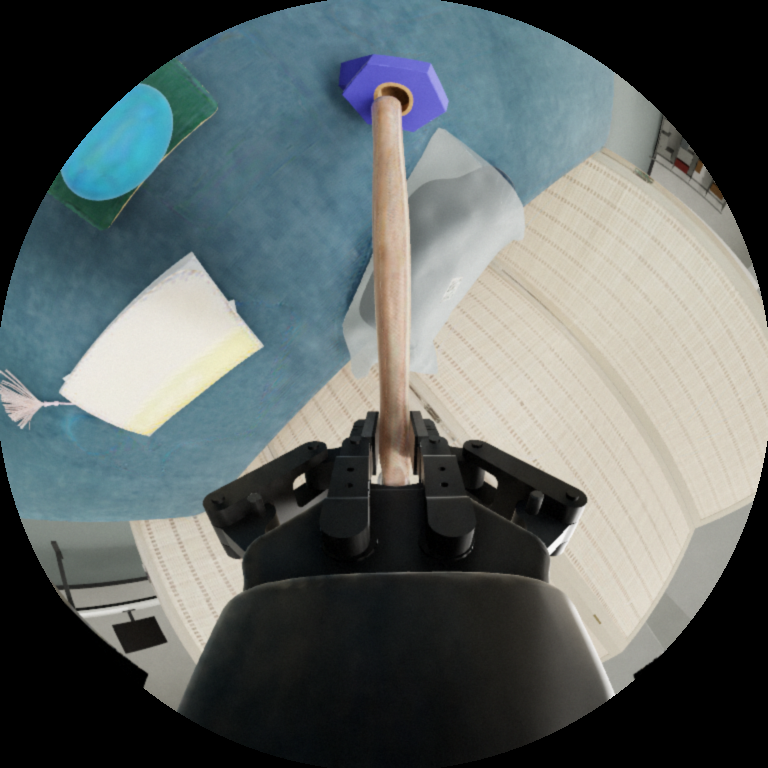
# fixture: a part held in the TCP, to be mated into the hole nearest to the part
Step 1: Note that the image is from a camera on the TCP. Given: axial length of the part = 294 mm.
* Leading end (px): (386, 107)
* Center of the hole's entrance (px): (393, 100)
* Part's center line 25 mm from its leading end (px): (387, 127)
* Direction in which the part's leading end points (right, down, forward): [-0.02, -0.99, -0.14]
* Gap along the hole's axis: 2.3 mm
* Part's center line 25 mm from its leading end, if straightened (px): (378, 126)
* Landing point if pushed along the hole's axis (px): (386, 105)
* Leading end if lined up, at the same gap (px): (392, 101)
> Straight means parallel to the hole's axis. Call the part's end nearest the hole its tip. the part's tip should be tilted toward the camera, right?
yes
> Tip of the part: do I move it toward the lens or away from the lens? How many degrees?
Toward the lens, 3.7°
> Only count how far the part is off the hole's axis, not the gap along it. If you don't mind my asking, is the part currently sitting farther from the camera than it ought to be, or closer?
farther
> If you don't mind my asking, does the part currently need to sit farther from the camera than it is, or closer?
closer
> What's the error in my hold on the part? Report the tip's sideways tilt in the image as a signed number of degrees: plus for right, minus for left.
-13.6°
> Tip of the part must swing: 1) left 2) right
2
